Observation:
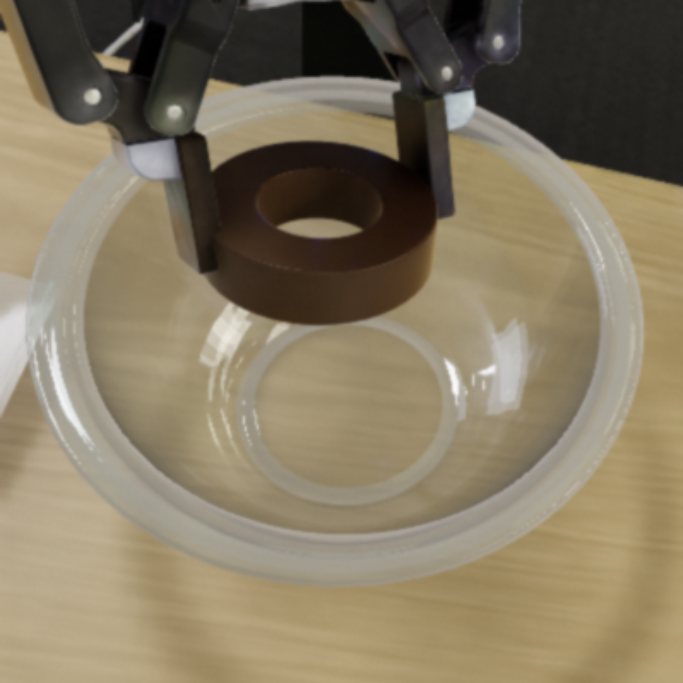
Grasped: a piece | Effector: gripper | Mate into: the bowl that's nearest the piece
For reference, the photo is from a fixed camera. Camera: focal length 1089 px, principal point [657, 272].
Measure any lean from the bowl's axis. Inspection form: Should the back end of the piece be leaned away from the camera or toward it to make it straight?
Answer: The back end should be leaned 18° toward the camera.

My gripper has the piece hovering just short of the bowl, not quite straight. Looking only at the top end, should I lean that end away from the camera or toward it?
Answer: Toward the camera.

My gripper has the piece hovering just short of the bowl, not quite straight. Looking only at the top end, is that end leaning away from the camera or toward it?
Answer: Away from the camera.

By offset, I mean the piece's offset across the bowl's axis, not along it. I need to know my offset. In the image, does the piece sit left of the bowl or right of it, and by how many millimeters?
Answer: Left of it, 12.3 mm

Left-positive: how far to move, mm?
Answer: -12.3 mm

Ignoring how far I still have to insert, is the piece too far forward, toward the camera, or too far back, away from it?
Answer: It's too far back.

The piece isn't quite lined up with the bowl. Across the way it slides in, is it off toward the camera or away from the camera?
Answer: away

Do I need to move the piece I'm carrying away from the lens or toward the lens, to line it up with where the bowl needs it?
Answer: I need to move it toward the lens.
